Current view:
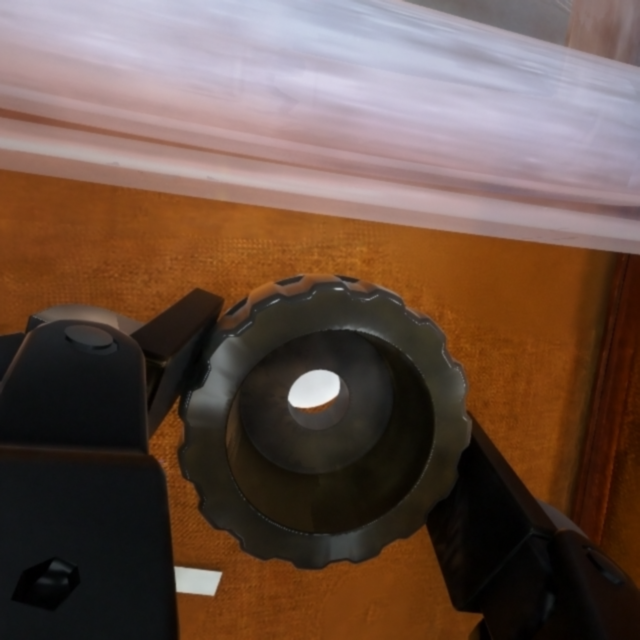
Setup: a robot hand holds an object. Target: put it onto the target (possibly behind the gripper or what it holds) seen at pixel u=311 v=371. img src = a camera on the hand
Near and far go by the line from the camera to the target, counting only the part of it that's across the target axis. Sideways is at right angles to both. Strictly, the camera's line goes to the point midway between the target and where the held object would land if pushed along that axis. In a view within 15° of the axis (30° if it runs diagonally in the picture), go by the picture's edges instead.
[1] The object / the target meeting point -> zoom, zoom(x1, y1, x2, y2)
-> zoom(150, 240, 450, 540)
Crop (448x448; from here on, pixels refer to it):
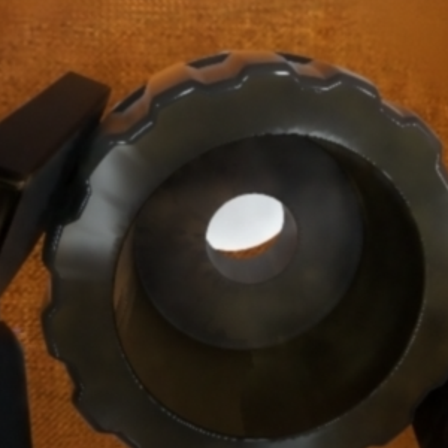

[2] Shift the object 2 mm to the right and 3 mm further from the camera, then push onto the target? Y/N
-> Yes. It's already straight, so go ahead.
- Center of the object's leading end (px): (242, 217)
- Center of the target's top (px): (241, 196)
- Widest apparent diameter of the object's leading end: 333 px
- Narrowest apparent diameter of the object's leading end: 314 px
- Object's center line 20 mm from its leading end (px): (260, 257)
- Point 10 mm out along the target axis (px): (248, 210)
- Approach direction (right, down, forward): [-0.17, -0.14, 0.98]
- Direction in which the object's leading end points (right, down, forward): [-0.16, -0.12, 0.98]
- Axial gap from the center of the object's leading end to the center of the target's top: 19 mm
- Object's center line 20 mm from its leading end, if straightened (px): (261, 260)
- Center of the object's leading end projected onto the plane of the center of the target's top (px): (230, 189)
